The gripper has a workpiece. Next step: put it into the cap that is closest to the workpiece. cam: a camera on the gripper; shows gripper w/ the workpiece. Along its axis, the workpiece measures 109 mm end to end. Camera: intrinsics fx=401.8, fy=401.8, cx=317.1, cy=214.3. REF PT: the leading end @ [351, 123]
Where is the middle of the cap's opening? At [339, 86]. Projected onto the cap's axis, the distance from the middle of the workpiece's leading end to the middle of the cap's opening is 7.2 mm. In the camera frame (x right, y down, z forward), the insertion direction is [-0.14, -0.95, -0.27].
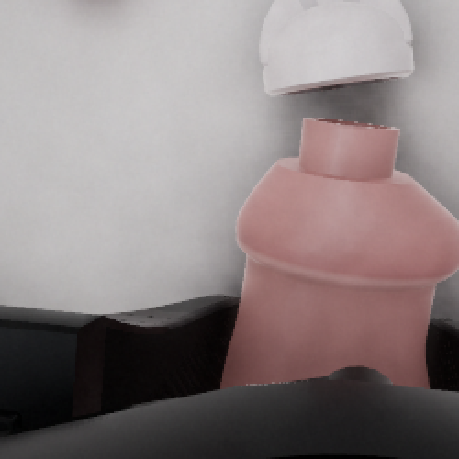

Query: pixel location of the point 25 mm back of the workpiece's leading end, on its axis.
[335, 243]

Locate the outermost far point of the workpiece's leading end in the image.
[350, 121]

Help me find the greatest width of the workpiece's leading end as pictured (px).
98

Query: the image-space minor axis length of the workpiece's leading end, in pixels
4

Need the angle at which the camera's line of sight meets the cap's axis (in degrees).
88

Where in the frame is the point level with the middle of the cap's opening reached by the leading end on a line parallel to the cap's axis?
[347, 85]

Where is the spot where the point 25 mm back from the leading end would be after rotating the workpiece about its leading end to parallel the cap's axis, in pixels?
[364, 243]

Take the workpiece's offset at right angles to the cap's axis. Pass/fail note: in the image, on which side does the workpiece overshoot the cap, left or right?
Right

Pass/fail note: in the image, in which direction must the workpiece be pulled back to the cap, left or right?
Left

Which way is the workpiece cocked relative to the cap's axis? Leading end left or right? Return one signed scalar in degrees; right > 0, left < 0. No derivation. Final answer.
14

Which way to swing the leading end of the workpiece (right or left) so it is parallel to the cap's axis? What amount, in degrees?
14° left
